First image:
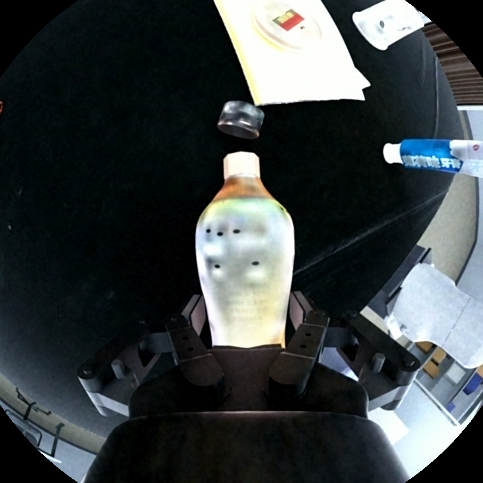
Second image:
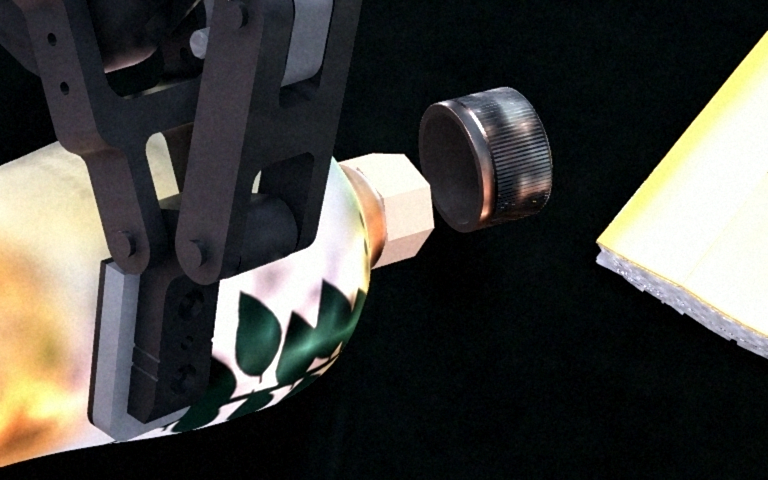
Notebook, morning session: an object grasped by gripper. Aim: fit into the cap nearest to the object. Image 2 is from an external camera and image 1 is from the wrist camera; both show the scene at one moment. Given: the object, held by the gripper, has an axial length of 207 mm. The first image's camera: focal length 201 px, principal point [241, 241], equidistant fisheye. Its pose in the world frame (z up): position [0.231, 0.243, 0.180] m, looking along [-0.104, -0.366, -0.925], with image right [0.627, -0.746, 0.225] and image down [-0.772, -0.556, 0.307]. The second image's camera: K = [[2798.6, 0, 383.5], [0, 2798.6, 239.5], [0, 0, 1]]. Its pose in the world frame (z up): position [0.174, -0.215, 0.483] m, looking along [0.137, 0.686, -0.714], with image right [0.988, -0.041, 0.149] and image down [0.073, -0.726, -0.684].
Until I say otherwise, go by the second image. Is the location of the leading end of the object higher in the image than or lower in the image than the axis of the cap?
lower
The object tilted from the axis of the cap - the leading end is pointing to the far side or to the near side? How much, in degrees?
far side, 21°
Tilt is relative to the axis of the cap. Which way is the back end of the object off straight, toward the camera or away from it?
Toward the camera, by 21°.
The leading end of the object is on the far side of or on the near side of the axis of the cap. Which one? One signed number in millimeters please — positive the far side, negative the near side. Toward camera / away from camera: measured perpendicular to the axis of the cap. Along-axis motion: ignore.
-6.3
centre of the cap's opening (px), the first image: [237, 131]
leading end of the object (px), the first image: [241, 158]
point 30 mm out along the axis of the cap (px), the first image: [226, 169]
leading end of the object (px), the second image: [394, 204]
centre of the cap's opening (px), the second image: [451, 168]
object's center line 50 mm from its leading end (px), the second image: [236, 251]
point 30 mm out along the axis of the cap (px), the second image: [335, 199]
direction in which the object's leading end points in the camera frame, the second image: [0.68, -0.21, 0.71]
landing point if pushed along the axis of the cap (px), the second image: [467, 184]
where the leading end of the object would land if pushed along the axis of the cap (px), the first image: [248, 134]
